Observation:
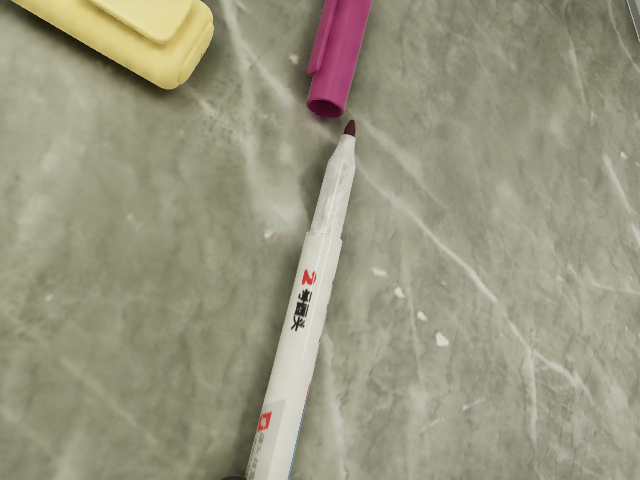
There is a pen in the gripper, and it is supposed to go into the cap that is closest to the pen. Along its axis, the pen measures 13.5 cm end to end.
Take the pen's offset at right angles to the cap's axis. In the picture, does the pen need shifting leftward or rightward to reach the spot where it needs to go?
It needs shifting leftward.
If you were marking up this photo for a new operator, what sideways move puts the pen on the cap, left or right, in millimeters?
Left, 8 mm
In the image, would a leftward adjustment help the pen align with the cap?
Yes
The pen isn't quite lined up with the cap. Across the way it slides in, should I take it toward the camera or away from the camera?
toward
